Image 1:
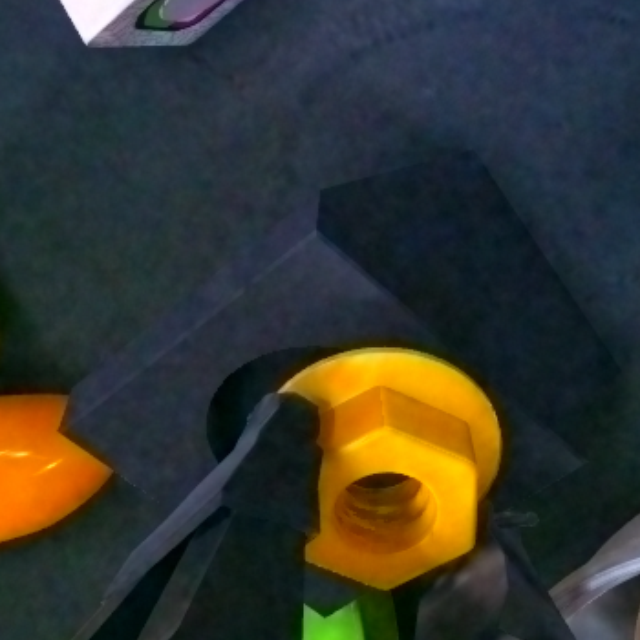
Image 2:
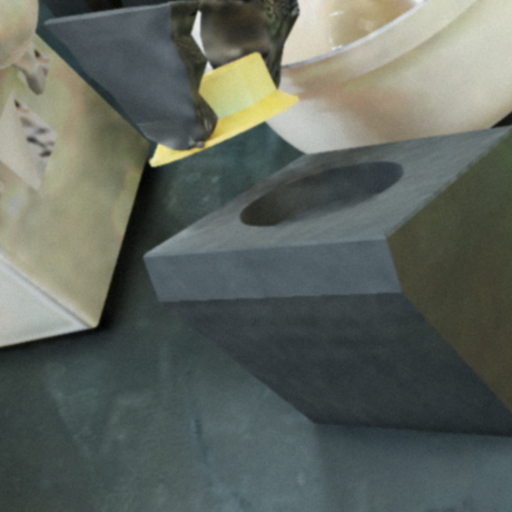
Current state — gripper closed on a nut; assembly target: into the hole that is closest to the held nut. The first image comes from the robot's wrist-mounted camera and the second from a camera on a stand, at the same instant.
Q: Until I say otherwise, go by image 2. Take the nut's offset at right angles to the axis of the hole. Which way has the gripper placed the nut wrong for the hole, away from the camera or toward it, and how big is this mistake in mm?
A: Away from the camera, 8 mm.

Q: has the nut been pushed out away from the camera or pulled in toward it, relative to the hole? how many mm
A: pushed out away from the camera, 8 mm

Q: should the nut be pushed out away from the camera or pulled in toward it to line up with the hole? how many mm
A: pulled in toward the camera, 8 mm

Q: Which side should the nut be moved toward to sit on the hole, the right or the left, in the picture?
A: right

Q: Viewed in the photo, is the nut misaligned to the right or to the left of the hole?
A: Left

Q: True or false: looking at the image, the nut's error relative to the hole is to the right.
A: False

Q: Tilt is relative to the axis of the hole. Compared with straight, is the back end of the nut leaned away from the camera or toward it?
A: Away from the camera

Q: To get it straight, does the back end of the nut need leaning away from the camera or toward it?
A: Toward the camera

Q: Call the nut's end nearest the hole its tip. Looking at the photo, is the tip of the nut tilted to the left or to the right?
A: To the right.

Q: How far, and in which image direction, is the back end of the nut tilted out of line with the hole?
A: 7° to the left

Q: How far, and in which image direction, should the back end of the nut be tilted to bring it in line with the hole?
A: 7° to the right
